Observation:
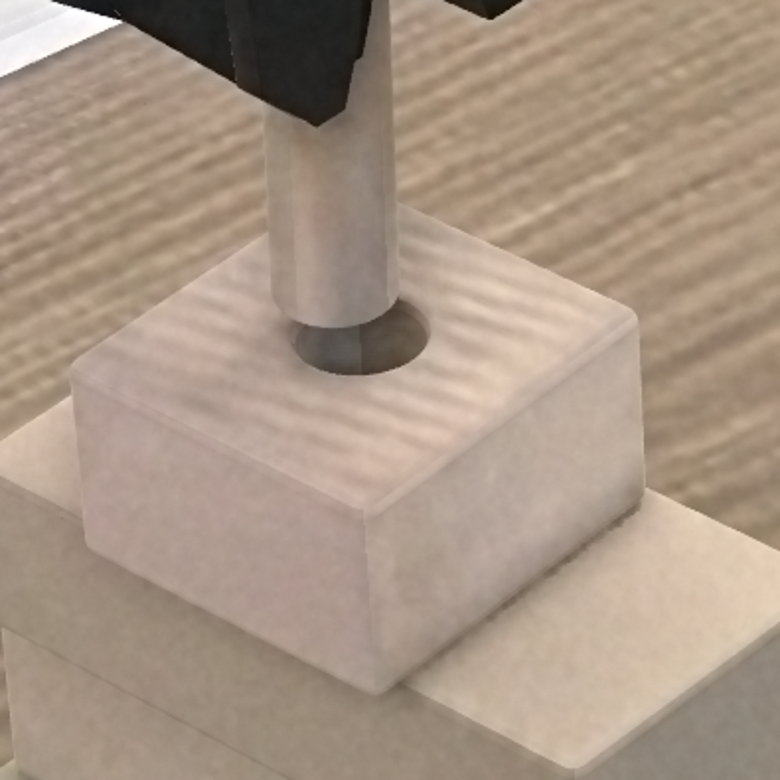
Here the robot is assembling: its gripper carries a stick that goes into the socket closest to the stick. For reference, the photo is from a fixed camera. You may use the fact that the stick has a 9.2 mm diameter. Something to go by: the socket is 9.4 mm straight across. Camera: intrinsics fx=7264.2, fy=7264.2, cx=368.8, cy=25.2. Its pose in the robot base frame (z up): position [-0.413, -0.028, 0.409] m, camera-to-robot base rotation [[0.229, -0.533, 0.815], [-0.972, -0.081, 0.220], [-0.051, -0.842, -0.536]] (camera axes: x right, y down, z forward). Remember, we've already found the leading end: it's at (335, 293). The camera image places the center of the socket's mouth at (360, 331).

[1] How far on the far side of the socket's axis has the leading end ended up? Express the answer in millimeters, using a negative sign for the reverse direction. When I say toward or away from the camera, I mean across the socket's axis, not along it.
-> 0.1
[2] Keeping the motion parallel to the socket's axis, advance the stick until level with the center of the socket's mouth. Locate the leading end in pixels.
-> (338, 332)
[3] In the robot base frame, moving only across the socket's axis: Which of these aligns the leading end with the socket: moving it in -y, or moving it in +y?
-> -y
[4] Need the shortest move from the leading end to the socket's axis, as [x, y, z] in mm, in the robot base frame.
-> [0.3, -1.5, 0.0]
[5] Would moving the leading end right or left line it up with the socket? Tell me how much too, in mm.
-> right, 1.6 mm
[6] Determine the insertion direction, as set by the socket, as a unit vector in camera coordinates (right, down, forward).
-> [0.05, 0.84, 0.54]
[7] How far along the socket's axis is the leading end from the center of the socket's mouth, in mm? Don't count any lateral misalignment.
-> 3.4 mm
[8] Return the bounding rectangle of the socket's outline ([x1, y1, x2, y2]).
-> [293, 293, 427, 370]
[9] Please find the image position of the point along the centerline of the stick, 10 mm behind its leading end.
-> (330, 177)
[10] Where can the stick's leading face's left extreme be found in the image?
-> (271, 296)
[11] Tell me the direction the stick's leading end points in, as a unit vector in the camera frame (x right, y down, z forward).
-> [0.03, 0.83, 0.55]
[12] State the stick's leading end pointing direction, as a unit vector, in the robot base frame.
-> [0.01, 0.02, -1.00]
